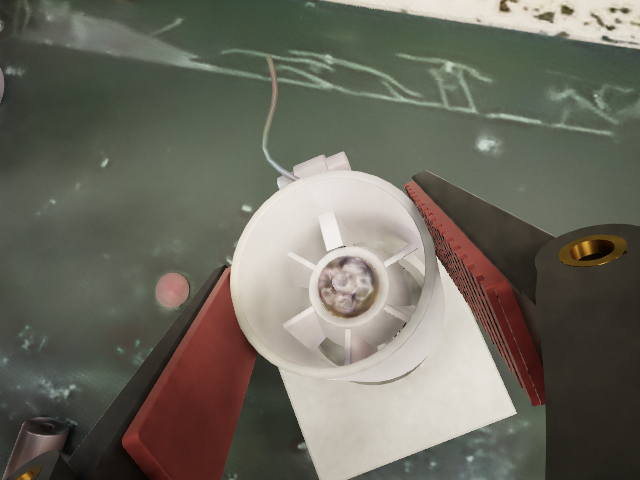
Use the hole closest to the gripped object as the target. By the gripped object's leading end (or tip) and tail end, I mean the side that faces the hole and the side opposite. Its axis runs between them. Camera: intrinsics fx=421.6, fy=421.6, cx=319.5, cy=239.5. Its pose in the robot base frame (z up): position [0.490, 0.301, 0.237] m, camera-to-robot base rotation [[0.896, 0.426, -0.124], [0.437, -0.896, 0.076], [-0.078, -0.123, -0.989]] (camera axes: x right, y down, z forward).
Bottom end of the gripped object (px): (368, 304)
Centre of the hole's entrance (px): (370, 316)
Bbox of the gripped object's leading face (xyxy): [300, 235, 445, 381]
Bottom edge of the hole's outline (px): (371, 385)
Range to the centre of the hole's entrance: 18.5 cm
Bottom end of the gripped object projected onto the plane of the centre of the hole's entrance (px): (367, 303)
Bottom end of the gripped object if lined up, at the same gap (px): (372, 319)
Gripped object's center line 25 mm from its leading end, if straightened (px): (371, 306)

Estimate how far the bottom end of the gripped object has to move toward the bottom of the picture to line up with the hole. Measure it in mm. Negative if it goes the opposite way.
5

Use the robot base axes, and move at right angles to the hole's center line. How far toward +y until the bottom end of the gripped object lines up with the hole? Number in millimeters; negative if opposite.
-4

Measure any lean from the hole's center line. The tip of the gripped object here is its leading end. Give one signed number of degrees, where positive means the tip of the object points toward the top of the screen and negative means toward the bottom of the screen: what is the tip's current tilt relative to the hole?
-12

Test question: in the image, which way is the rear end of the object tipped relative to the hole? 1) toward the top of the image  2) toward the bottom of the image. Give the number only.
1

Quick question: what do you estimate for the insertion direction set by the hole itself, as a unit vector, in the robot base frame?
[0.00, 0.00, -1.00]

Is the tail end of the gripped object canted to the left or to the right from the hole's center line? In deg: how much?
14° left

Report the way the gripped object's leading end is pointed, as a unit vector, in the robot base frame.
[0.31, -0.08, -0.95]
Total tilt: 19°
